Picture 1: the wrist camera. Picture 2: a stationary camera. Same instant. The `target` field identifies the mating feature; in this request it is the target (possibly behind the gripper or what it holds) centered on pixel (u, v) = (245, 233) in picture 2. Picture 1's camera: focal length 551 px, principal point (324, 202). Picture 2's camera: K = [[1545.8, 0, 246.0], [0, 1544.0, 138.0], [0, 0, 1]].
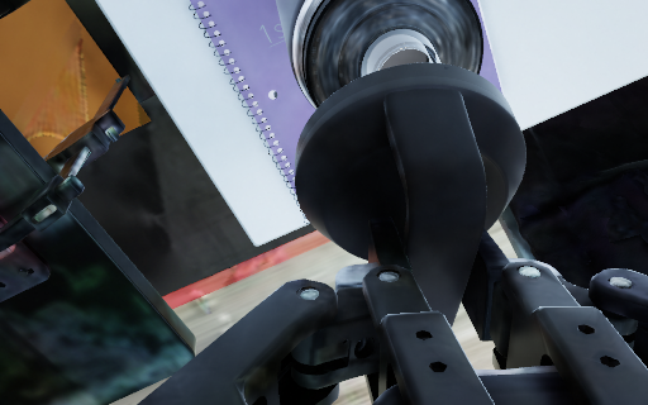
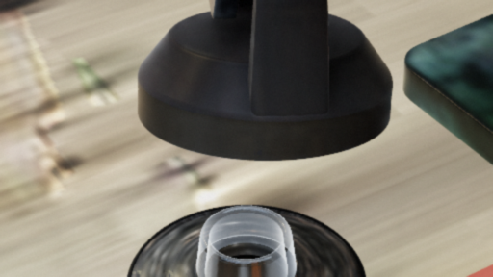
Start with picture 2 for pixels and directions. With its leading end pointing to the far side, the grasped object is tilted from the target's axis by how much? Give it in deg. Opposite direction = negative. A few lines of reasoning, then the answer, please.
If it were straight, the grasped object would be seen about 54° from end-on
It's seen about 69° from end-on
Its back end leans 69 - 54 = 15° to the far side, so its leading end points to the near side
Final answer: -15

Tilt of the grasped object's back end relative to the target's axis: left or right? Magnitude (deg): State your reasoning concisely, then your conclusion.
Leading end at (263, 111)
30 mm back along its center line: (266, 17)
If it were straight, that would be at (264, 28)
The difference has a component of 2.6 px right
At about 3.42 px/mm, that's 2.6 / 3.42 = 0.8 mm
Its back end leans asin(0.8 / 30) = 2° that way, so its leading end points left
Final answer: 2 deg right

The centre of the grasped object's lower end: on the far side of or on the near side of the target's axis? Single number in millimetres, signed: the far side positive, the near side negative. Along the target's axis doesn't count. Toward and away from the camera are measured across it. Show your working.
Picture 2: leading end at (263, 111), target at (245, 233)
Picture 1: leading end at (404, 157), target at (408, 78)
Let g be the gap along the axis, d the offset away from picture 2's camera, and s the offset to the right in picture 2
s ≈ 5.7 mm
In picture 2 it looks 36.6 mm out along the axis: 0.76 g + 0.65 d - 0.01 s = 36.6
In picture 1 it looks -17.2 mm across the axis (right is positive): -0.74 d - 0.67 s = -17.2
Solving: g = 32.8 mm, d = 18.1 mm
Final answer: 18.1
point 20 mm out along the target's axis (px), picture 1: (422, 97)
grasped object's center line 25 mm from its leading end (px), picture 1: (416, 209)
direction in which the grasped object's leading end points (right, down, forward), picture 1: [-0.06, -0.72, 0.69]
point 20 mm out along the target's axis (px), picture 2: (245, 182)
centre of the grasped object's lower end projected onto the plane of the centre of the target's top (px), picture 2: (263, 196)
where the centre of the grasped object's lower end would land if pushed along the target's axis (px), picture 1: (384, 120)
